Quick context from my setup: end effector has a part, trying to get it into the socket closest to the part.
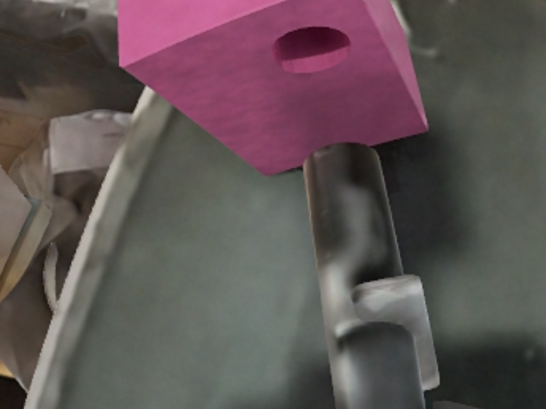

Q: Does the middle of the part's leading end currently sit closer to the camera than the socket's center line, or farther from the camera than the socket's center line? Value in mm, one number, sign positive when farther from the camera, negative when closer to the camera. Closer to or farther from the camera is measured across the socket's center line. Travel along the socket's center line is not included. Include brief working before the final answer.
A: Leading end at (340, 163), socket at (310, 50)
Gap along the axis ≈ 29.8 mm
Pushed straight in, it lands at (319, 49)
Its miss has a component of 0.7 px farther from the camera
Scale that way ≈ 2.43 px/mm
Offset = 0.7 / 2.43 = 0.3 mm
=> 0.3
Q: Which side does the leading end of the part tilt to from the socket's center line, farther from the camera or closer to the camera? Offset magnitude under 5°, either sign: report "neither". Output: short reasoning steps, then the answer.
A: If it were straight, the part would be seen about 65° from end-on
It's seen about 55° from end-on
Its tail end leans 65 - 55 = 10° closer to the camera, so its leading end points farther from the camera
=> Farther
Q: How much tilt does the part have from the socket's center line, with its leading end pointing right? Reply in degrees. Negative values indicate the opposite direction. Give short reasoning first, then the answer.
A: Leading end at (340, 163)
50 mm back along its center line: (378, 390)
If it were straight, that would be at (381, 398)
The difference has a component of 2.6 px left
At about 5.34 px/mm, that's 2.6 / 5.34 = 0.5 mm
Its tail end leans asin(0.5 / 50) = 1° that way, so its leading end points right
=> 1
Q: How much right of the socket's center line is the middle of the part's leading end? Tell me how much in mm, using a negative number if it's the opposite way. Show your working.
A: Leading end at (340, 163), socket at (310, 50)
Gap along the axis ≈ 29.8 mm
Pushed straight in, it lands at (319, 49)
Its miss has a component of 9.2 px right
Scale that way ≈ 4.46 px/mm
Offset = 9.2 / 4.46 = 2.1 mm
=> 2.1
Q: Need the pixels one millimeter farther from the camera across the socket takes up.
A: 2.4
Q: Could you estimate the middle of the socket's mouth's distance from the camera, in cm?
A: 15.6 cm
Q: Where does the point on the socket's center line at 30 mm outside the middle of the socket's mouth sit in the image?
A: (331, 164)
